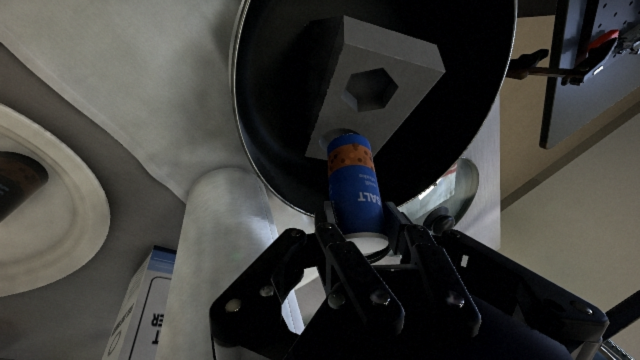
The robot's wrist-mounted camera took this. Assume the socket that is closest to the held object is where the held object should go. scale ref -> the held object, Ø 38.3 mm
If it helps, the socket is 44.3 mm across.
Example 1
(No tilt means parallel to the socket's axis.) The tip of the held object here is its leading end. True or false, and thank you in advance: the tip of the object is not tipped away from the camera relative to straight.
False

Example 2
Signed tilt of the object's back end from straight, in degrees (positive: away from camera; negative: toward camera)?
-5.0°

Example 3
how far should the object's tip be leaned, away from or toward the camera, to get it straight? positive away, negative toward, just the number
-5.0°

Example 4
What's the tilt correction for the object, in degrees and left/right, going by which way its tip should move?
4.2° right

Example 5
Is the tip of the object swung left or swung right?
It's swung left.

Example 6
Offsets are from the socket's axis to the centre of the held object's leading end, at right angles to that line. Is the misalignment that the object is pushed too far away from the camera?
No

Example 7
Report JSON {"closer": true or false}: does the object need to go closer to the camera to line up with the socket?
{"closer": false}

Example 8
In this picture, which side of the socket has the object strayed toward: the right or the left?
It has strayed toward the right.

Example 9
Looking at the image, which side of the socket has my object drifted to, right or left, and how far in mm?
Right, 7 mm
